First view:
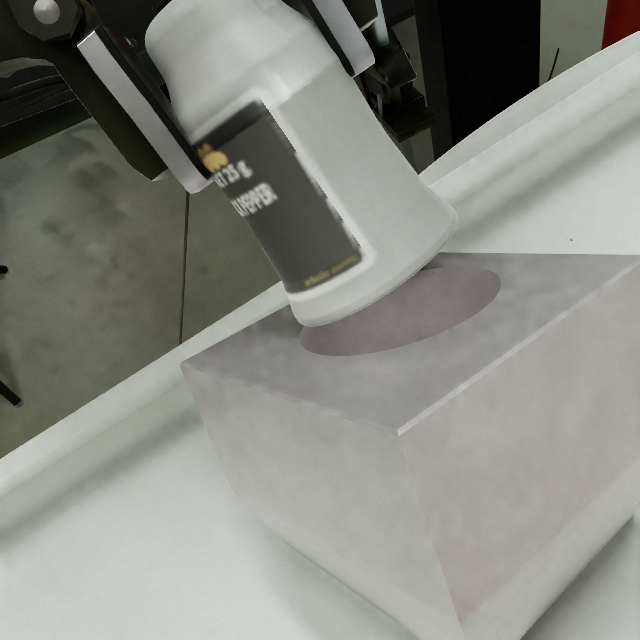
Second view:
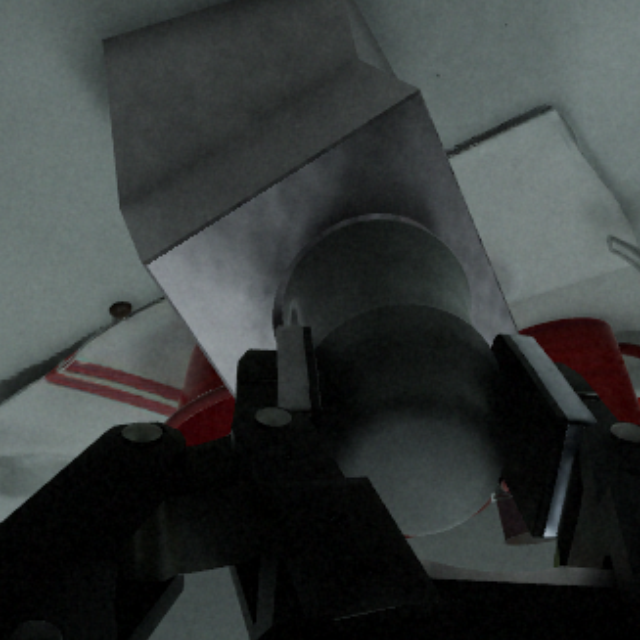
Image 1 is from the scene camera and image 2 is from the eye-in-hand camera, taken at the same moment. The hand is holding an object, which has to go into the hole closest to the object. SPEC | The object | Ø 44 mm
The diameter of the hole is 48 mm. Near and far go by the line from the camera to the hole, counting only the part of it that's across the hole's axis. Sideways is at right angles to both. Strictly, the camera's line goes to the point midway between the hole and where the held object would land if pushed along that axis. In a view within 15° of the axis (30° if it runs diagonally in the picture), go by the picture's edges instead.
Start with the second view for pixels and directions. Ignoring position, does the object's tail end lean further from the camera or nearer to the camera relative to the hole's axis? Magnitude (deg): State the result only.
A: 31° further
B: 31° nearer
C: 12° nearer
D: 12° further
C
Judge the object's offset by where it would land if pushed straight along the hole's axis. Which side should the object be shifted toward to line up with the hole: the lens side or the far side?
the far side
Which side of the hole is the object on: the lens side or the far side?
the lens side
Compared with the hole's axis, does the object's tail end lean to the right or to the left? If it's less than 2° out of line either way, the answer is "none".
Left
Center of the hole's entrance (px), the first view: (397, 307)
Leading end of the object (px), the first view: (377, 269)
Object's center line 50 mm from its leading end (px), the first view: (250, 83)
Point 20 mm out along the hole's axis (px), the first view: (372, 226)
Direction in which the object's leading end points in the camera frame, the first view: [0.56, 0.78, 0.27]
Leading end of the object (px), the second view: (375, 307)
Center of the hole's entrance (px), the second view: (365, 306)
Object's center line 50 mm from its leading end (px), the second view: (404, 413)
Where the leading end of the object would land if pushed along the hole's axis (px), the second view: (361, 292)
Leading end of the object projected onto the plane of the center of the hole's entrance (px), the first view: (388, 304)
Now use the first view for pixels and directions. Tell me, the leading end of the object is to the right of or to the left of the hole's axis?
Left
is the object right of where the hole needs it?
no
